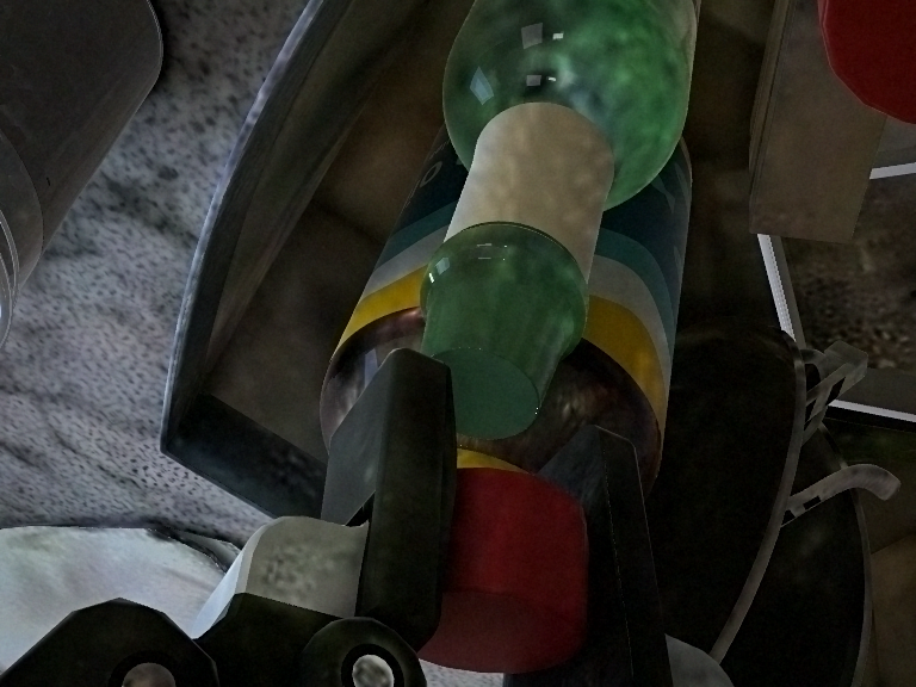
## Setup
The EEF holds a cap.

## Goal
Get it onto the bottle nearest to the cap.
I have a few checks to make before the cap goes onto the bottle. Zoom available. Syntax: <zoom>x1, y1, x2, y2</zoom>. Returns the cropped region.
<zoom>300, 187, 800, 687</zoom>
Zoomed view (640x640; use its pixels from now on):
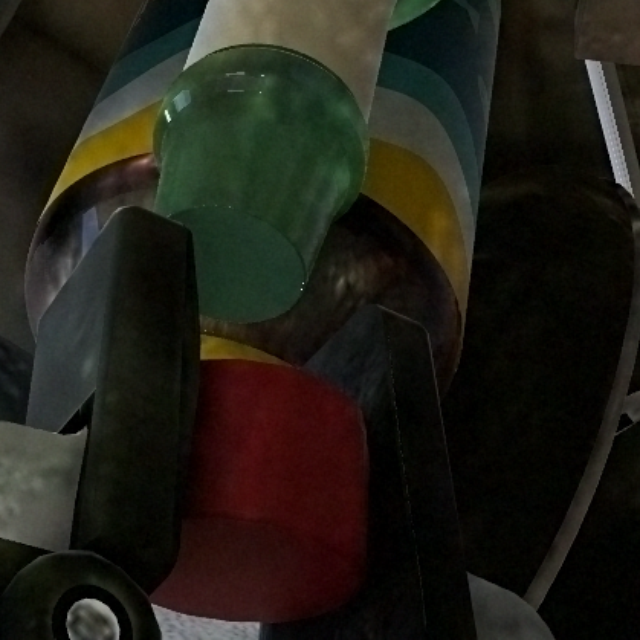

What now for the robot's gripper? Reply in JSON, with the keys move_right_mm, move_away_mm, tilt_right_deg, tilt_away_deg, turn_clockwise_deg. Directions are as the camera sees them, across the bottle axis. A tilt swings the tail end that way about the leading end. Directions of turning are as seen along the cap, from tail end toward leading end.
{"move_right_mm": -5.9, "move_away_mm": 3.3, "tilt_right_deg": -8, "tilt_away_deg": -8, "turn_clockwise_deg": 0}
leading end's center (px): (242, 422)
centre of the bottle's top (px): (224, 267)
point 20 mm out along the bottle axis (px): (181, 412)
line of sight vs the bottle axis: 46.7 degrees
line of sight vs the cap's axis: 61.6 degrees
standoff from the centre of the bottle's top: 21.6 mm
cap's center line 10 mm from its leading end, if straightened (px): (219, 512)
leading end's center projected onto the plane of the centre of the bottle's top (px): (283, 261)
